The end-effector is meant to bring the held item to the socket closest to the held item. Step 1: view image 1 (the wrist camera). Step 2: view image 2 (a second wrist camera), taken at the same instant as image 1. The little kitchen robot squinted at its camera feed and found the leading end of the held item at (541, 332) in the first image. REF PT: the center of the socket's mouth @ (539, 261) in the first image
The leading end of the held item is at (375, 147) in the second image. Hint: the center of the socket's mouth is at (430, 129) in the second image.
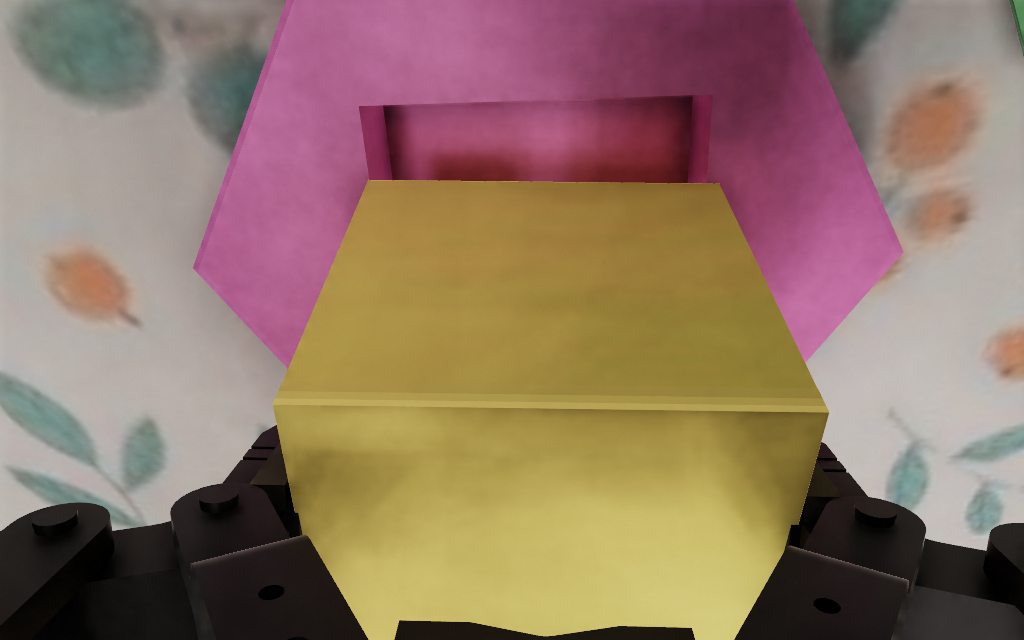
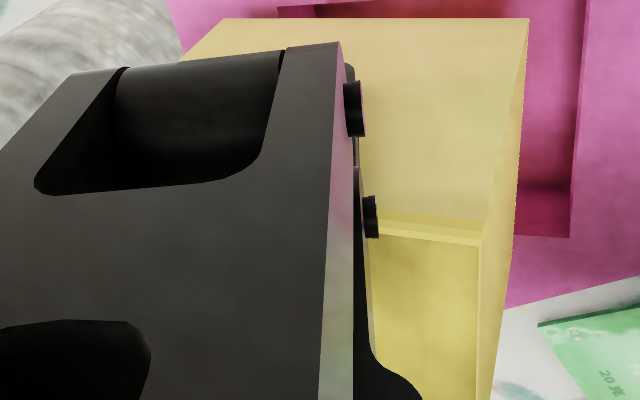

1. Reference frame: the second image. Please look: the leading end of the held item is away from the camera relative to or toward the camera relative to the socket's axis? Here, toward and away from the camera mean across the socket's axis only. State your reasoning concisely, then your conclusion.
The second image: leading end at (375, 147), socket at (430, 129)
The first image: leading end at (541, 332), socket at (539, 261)
Let g be the gap along the axis, d the offset away from the second image's camera, and s the offset to the right in the second image
s ≈ -11.6 mm
In the second image it looks 8.6 mm out along the axis: 0.56 g + 0.83 d + 0.05 s = 8.6
In the first image it looks 0.6 mm across the axis (right is positive): 0.93 d + 0.36 s = 0.6
Solving: g = 8.8 mm, d = 5.1 mm
=> away

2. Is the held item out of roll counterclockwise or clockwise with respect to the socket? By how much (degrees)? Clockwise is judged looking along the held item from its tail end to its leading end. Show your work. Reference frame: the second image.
Across its leading end, its midline runs from (253, 138) to (519, 158)
Matched to the socket, that would run from (254, 142) to (519, 152)
So it's rolled about 2° clockwise
=> clockwise, 2 deg

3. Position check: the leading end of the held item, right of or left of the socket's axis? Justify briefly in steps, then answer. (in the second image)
Leading end at (375, 147), socket at (430, 129)
Gap along the axis ≈ 9.0 mm
Pushed straight in, it lands at (383, 128)
Its miss has a component of 43.6 px left
Scale that way ≈ 3.76 px/mm
Offset = 43.6 / 3.76 = 11.6 mm
=> left

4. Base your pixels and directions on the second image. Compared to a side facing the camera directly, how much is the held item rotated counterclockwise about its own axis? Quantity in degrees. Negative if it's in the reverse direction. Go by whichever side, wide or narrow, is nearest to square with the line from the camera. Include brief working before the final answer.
Across its leading end, its midline runs from (253, 138) to (519, 158)
Square to the camera, that would run from (252, 89) to (500, 206)
So it's rolled about 26° counterclockwise
=> 26
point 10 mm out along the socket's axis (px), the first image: (539, 284)
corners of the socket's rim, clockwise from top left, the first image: (358, 106), (715, 94), (690, 389), (400, 393)
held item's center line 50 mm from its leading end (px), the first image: (540, 499)
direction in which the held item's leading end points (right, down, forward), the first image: [0.03, -0.55, 0.83]
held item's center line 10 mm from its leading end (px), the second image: (364, 169)
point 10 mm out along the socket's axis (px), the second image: (423, 150)
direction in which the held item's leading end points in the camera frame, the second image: [0.33, -0.62, 0.71]
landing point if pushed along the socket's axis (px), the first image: (541, 310)

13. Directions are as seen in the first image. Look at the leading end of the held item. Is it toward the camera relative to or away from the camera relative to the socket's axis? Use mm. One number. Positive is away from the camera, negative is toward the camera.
12.7
